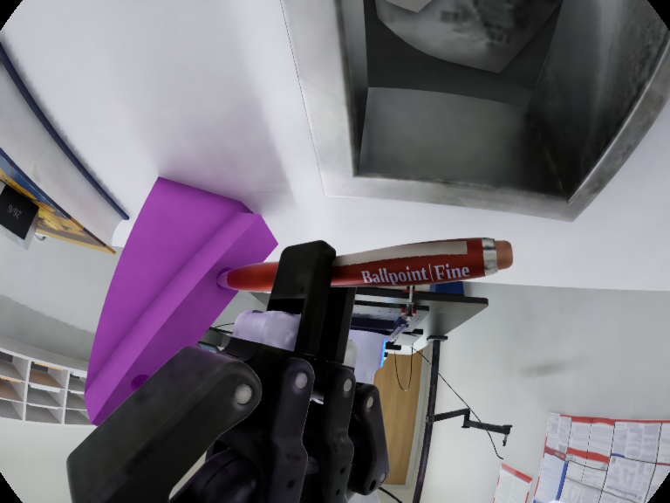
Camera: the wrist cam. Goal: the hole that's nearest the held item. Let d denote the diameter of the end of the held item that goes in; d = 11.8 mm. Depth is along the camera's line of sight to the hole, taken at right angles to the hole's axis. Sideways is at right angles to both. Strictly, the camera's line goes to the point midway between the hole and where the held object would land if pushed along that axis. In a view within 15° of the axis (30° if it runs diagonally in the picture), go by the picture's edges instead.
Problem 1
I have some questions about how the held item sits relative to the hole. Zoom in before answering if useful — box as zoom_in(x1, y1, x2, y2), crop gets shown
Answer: zoom_in(170, 250, 280, 360)
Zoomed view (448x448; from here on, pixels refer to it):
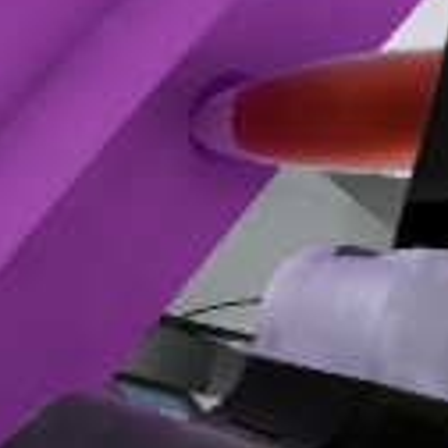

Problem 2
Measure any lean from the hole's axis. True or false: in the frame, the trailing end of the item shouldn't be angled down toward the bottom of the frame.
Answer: False

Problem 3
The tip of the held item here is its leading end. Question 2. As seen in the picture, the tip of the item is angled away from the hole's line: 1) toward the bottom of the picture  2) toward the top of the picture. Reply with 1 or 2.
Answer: 1

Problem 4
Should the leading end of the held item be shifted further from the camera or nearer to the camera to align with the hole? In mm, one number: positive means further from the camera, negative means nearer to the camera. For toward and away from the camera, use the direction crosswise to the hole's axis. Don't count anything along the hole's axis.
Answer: 5.7

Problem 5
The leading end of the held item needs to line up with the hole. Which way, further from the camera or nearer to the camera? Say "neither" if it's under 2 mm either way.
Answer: Further

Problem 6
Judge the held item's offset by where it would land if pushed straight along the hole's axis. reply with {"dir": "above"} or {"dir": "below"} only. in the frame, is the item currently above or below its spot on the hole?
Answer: {"dir": "below"}

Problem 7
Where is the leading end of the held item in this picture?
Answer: (199, 124)

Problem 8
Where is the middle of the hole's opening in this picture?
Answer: (231, 121)

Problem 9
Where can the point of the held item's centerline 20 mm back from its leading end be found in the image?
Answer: (285, 119)

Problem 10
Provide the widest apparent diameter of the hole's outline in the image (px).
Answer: 101

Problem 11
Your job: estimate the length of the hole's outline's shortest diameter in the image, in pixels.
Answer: 82

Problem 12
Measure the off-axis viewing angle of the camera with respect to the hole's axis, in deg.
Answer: 34

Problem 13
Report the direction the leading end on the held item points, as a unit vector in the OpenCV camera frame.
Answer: [-0.82, 0.11, 0.56]

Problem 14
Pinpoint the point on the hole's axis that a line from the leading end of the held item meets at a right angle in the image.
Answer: (237, 123)

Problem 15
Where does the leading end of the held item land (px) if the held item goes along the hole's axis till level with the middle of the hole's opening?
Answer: (193, 121)
